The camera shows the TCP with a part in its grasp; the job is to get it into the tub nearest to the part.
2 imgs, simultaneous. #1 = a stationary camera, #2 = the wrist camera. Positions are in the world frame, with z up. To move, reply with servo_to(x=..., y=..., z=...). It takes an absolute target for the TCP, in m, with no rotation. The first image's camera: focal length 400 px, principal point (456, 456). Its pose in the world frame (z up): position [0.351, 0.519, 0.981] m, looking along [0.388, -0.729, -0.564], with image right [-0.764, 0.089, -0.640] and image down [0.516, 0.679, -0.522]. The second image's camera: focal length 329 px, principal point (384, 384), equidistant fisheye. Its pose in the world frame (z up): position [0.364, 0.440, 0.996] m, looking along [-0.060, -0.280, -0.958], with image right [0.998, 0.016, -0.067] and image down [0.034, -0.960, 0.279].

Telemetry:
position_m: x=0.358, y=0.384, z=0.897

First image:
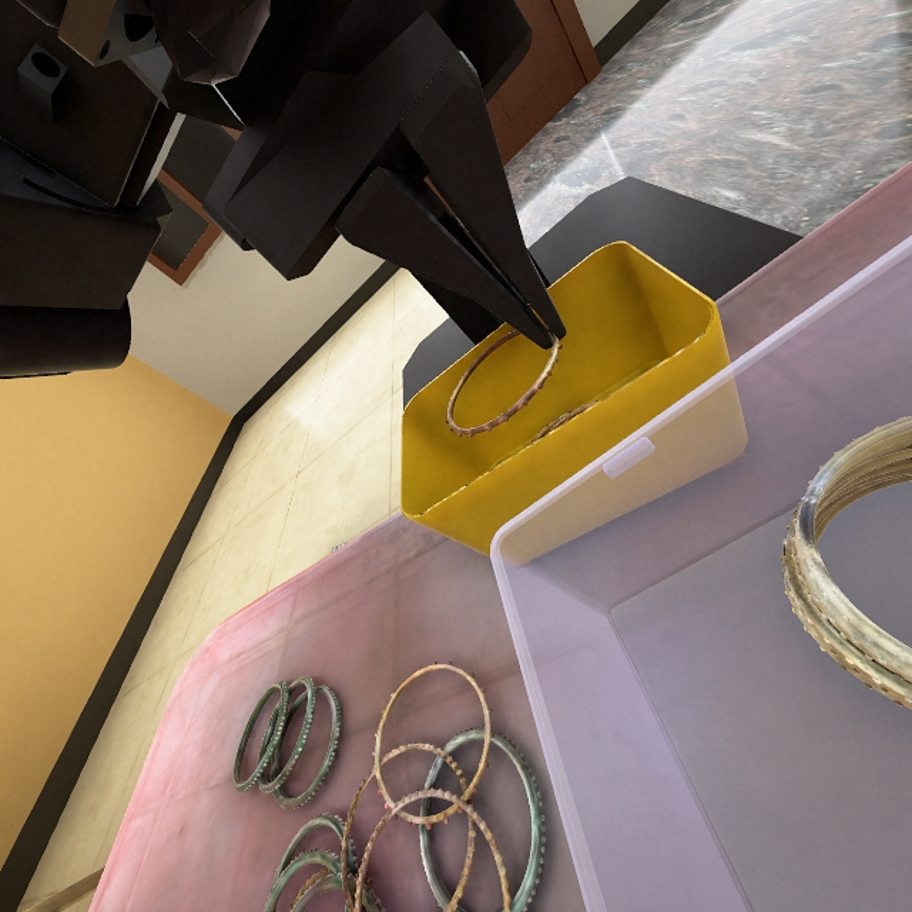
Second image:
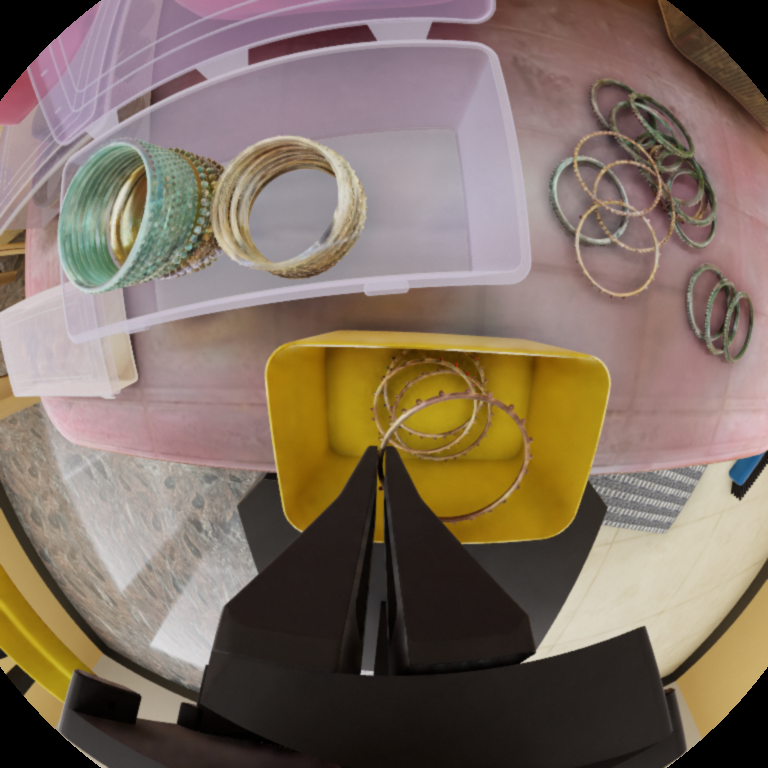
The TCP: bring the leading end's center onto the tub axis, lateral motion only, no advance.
servo_to(x=0.354, y=0.384, z=0.897)
